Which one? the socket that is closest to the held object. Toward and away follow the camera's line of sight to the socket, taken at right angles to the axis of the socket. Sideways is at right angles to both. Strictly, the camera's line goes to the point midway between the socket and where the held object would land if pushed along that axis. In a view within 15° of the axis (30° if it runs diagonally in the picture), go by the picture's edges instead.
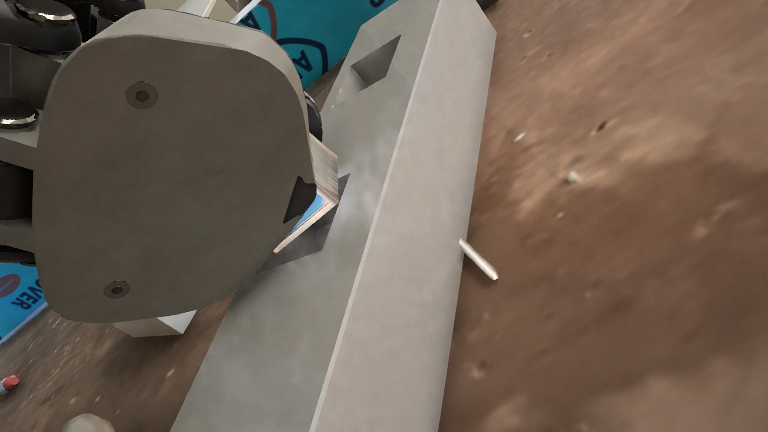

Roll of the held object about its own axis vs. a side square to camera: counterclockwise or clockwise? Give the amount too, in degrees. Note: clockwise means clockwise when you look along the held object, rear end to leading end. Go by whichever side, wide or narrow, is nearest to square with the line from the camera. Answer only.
clockwise, 26°
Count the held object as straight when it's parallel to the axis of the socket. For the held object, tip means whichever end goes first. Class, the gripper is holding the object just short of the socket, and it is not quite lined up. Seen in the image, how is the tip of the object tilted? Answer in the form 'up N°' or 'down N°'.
up 3°
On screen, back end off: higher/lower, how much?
Lower, 3°
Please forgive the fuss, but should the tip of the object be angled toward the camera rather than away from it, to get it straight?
No
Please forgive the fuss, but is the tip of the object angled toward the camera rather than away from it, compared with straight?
Yes
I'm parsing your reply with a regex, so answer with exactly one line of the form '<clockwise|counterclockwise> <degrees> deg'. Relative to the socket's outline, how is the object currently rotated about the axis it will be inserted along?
counterclockwise 22 deg
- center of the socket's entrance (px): (303, 222)
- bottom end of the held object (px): (308, 202)
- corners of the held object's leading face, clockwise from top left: (282, 202), (337, 156), (338, 202), (276, 253)
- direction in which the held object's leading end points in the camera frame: [0.66, 0.59, 0.47]
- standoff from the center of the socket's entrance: 2.1 mm
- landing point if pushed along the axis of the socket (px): (314, 208)
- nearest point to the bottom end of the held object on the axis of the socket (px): (297, 217)
